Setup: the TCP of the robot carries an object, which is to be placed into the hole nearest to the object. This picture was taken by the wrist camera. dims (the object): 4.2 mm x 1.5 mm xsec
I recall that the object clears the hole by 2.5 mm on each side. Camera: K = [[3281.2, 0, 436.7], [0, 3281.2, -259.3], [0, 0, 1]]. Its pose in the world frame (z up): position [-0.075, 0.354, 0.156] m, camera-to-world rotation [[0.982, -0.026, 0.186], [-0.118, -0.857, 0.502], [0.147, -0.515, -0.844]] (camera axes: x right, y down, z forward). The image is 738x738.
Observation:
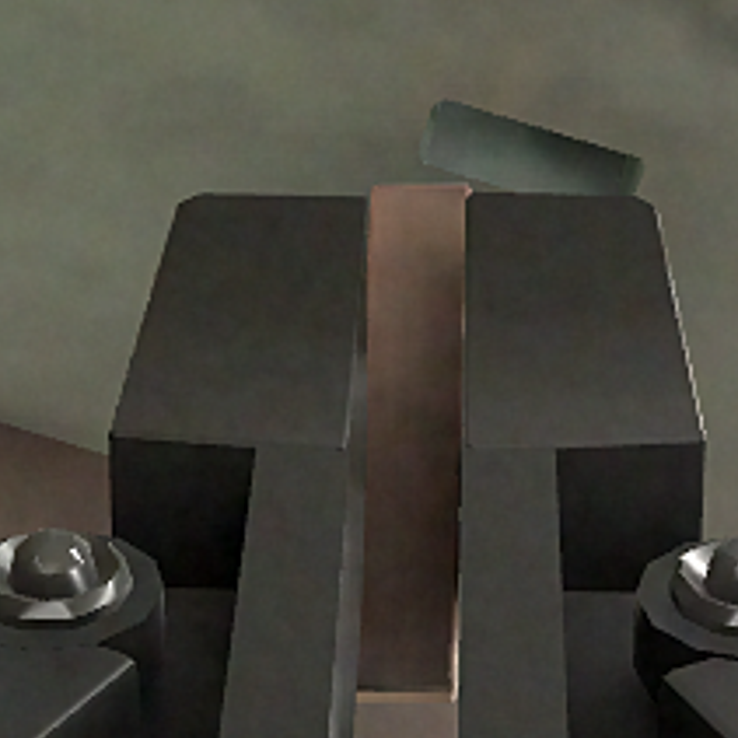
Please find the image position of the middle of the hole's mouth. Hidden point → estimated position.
[529, 160]
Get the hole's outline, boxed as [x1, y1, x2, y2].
[414, 95, 650, 223]
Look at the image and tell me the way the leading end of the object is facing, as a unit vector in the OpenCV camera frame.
[0.04, -0.81, 0.58]
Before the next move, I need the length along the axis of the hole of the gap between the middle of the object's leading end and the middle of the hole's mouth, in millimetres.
3 mm
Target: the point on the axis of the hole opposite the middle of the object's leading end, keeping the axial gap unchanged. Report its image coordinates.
[515, 214]
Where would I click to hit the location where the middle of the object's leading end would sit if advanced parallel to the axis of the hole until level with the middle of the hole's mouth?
[437, 138]
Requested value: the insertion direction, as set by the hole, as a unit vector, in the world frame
[0.37, 0.93, 0.00]
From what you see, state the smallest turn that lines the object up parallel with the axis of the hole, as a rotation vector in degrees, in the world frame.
[3, -1, -12]
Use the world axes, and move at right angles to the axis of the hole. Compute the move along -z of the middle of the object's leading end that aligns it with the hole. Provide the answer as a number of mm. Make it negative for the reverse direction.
-1
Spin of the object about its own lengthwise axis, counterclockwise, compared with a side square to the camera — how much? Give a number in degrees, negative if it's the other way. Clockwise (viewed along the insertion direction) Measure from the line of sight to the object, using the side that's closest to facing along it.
+5
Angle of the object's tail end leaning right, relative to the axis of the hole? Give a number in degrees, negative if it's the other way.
+12
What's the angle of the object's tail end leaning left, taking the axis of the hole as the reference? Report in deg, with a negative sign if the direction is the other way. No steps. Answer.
-12
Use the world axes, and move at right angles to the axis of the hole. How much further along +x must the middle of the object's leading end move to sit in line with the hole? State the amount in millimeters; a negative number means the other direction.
+4
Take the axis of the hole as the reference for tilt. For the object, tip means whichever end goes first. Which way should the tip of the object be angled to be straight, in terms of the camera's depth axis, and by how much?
Toward the camera, 3°
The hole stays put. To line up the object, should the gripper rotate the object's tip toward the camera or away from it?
Rotate the tip 3° toward the camera.
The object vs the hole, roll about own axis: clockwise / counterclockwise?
counterclockwise
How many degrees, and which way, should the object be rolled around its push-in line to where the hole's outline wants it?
13° clockwise.
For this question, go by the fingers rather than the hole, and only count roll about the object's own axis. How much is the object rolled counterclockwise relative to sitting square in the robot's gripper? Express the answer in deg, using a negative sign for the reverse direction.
+5
